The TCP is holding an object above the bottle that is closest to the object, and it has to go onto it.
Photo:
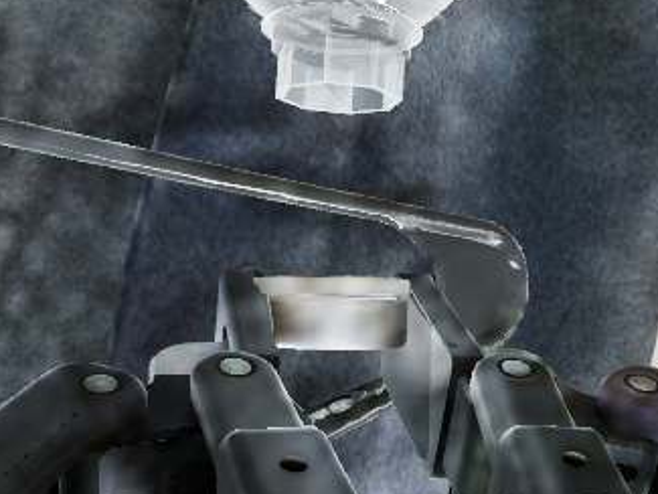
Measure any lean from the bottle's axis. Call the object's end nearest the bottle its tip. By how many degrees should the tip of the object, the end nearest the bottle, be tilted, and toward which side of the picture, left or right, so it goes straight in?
4° to the right

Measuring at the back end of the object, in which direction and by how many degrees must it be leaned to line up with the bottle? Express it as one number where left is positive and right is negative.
+4°

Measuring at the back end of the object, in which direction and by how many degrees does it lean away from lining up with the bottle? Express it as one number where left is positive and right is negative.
-4°

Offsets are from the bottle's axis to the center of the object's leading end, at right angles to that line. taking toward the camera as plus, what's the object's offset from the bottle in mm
-4.4 mm

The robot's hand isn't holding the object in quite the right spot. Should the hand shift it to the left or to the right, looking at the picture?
It should shift it to the left.

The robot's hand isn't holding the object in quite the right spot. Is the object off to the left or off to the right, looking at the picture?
It's off to the right.
